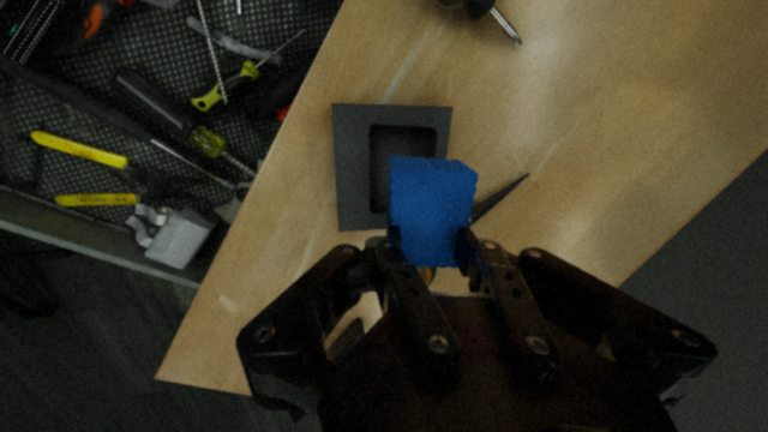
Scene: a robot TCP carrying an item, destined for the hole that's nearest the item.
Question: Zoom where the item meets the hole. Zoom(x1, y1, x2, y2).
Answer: zoom(270, 80, 460, 270)
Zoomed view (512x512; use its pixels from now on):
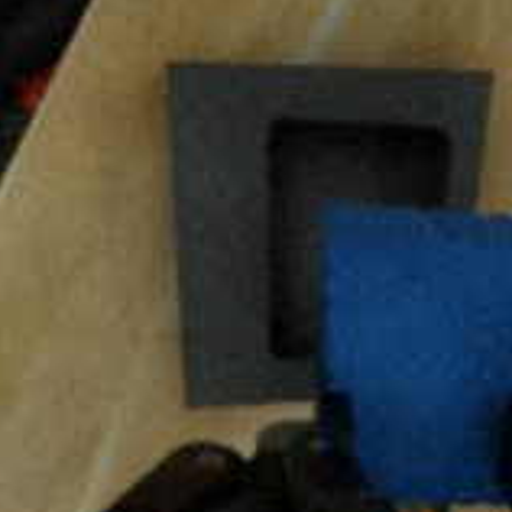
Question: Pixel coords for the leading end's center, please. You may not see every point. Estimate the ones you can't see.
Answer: (408, 331)
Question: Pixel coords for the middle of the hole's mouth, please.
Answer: (356, 246)
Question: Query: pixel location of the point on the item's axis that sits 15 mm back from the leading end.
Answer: (418, 354)
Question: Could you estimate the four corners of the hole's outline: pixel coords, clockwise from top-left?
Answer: (267, 118), (454, 121), (429, 353), (267, 361)
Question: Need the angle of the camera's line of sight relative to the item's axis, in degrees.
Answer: 23
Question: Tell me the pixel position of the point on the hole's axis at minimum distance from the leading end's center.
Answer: (386, 275)
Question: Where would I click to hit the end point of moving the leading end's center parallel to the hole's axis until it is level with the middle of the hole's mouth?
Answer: (376, 296)
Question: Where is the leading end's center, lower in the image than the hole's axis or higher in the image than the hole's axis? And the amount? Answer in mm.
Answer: 14.8 mm lower
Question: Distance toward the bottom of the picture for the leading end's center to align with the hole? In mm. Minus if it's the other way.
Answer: -14.8
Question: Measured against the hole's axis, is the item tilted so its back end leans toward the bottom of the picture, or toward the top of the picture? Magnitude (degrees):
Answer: 0°
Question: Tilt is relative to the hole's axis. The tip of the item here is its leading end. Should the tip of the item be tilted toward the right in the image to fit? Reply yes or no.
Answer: no
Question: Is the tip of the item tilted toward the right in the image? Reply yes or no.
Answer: yes
